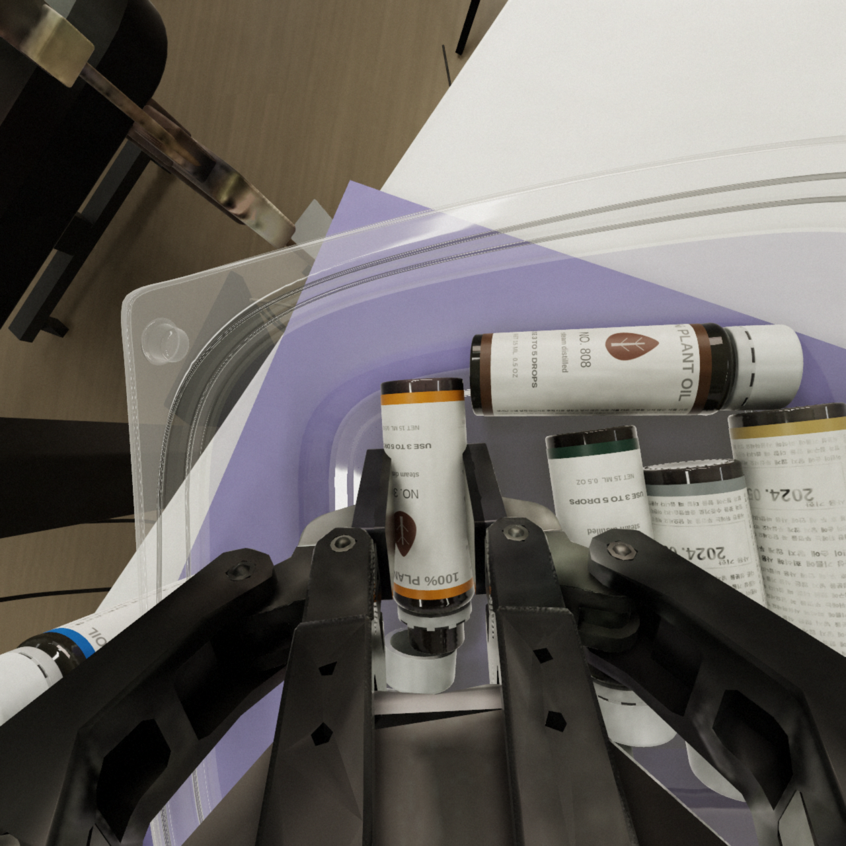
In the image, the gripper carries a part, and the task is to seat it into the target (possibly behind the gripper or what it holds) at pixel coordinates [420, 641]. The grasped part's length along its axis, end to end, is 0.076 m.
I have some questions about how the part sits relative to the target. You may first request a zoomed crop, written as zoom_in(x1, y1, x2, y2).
zoom_in(310, 450, 600, 740)
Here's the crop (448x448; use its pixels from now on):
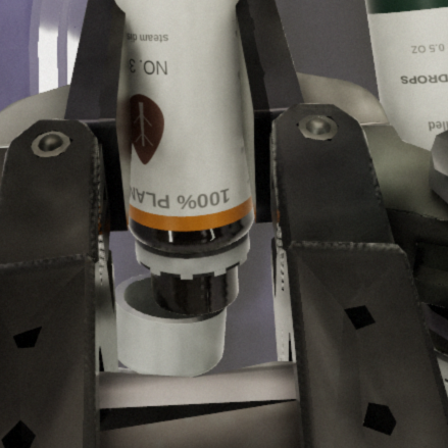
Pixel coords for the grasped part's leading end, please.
(195, 292)
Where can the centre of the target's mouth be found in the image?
(170, 296)
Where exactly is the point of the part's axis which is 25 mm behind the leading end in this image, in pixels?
(187, 162)
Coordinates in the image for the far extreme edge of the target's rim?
(172, 276)
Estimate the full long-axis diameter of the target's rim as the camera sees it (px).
94
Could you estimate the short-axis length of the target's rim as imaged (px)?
42
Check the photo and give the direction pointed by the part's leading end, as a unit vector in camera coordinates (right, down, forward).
[0.06, 1.00, 0.05]
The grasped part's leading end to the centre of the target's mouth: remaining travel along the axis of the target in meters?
0.0013 m
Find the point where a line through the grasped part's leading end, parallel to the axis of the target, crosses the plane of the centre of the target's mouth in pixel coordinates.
(194, 299)
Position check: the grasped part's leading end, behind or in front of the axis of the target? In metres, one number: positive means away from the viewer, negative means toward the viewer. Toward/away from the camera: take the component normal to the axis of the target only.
-0.0005
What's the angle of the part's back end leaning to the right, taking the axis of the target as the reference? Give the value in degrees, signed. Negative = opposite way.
-7
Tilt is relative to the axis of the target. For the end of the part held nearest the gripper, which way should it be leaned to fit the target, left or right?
right
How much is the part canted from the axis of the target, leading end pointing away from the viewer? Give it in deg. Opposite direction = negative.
4
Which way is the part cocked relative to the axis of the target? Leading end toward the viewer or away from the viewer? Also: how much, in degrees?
4° away
